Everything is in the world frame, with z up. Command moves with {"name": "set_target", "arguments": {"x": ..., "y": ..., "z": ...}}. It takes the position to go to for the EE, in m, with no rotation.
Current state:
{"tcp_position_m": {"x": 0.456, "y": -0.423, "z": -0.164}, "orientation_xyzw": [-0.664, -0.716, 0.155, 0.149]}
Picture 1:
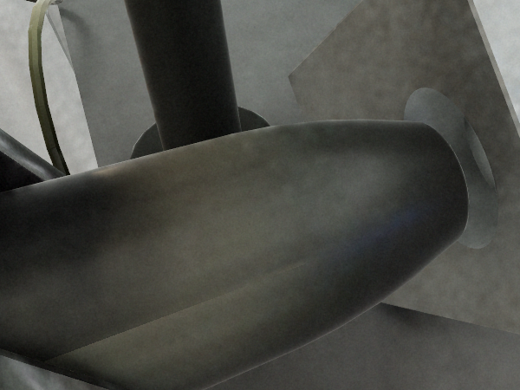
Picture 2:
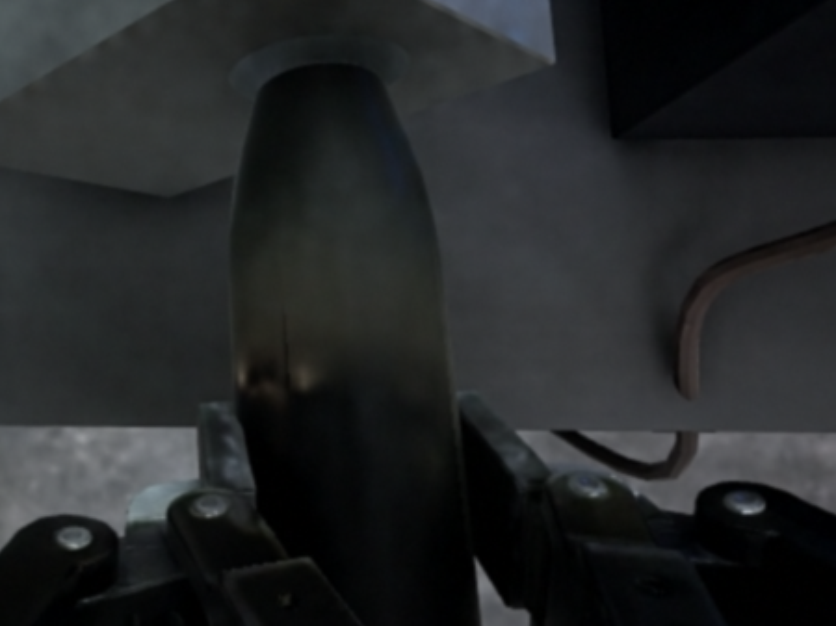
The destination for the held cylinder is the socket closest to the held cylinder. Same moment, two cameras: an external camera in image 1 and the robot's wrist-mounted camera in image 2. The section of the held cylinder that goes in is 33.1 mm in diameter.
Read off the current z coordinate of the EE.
-0.164 m
